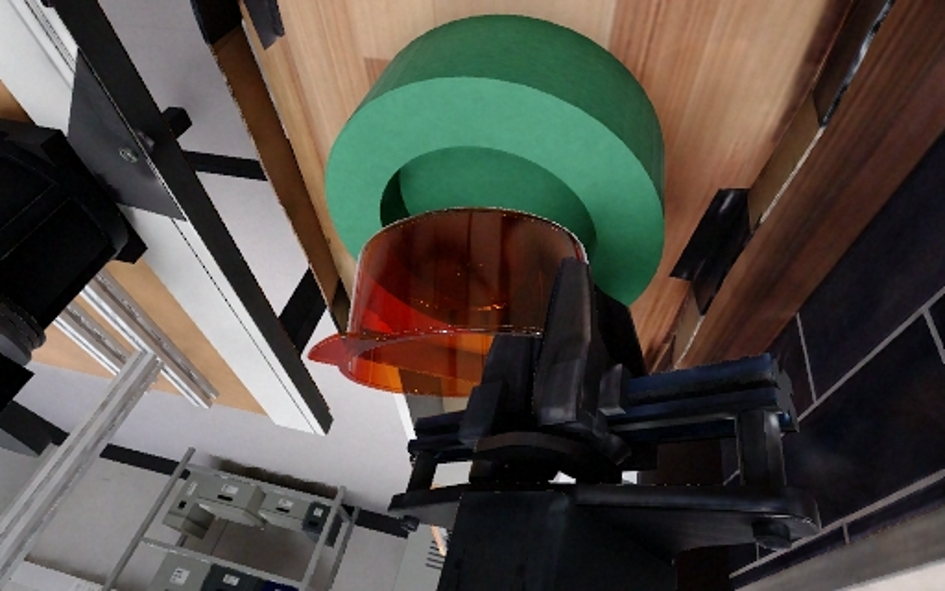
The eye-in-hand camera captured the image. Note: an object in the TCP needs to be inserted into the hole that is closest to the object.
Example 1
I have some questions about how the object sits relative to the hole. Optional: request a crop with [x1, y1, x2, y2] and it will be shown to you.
[290, 100, 650, 460]
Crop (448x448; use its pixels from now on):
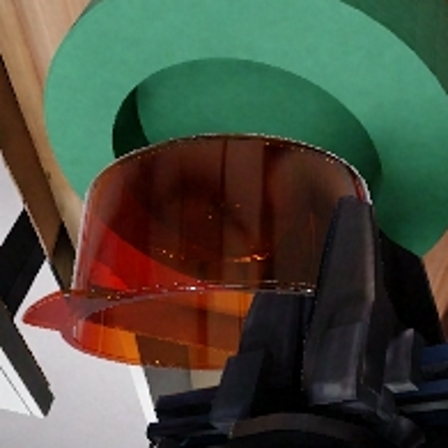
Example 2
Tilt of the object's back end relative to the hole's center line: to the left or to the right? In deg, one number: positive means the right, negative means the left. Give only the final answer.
17.2
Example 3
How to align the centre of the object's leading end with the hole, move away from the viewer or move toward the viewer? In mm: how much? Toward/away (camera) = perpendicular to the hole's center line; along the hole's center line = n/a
2.3 mm away
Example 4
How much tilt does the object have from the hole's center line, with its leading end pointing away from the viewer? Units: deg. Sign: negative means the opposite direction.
-13.1
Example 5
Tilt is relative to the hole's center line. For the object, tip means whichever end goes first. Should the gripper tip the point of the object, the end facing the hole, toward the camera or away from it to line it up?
Away from it
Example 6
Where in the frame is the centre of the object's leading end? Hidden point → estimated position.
(227, 205)
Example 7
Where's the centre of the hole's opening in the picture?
(242, 176)
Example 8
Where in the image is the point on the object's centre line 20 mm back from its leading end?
(228, 271)
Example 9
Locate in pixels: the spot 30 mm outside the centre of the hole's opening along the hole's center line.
(217, 253)
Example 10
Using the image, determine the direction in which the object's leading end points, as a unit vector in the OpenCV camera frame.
[-0.02, -0.92, 0.39]
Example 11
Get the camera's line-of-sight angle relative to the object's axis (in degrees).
63.8
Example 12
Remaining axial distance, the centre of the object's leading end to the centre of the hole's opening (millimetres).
14.6 mm
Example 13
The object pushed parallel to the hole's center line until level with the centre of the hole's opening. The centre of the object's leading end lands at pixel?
(238, 169)
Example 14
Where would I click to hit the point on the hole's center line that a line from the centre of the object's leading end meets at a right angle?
(231, 212)
